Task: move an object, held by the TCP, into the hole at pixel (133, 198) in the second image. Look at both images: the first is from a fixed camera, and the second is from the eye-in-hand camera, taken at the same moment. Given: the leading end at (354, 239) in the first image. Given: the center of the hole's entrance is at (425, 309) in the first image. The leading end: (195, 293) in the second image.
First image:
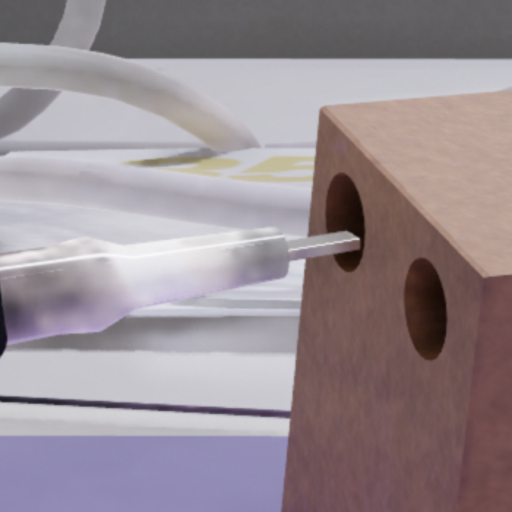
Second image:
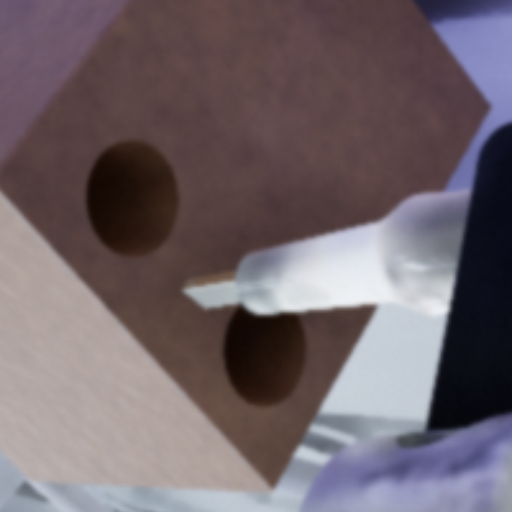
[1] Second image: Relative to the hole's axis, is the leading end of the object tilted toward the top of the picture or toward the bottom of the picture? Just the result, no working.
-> Down
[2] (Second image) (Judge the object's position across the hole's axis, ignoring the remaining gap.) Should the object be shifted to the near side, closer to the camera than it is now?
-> Yes
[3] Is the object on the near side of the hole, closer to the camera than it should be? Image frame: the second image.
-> No
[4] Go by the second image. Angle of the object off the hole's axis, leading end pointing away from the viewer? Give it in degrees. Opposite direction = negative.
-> 1
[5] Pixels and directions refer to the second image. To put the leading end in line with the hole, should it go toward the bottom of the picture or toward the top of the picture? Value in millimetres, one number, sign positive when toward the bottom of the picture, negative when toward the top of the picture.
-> -9
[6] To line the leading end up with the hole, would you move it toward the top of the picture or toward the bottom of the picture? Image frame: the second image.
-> Up
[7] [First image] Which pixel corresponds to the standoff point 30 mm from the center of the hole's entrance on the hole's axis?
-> (141, 338)
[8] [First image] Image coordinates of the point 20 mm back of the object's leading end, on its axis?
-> (171, 270)
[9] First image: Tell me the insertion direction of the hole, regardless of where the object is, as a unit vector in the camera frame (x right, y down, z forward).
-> [0.92, -0.10, 0.38]
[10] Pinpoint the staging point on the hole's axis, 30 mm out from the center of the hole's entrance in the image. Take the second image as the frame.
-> (375, 172)
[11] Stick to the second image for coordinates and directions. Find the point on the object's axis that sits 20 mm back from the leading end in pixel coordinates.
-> (353, 267)
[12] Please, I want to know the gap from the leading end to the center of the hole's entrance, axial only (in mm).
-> 5 mm
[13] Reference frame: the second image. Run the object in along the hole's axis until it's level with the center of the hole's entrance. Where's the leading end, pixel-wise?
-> (160, 295)
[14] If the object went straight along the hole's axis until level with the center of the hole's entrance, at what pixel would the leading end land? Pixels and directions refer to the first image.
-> (398, 235)
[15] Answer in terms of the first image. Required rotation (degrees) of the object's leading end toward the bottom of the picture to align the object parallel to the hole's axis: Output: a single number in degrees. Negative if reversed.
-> 4
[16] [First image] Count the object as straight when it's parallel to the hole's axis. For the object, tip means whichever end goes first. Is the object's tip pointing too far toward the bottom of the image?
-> No
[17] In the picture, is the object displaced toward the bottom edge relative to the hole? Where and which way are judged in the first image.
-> No
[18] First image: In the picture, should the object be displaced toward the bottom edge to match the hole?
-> Yes
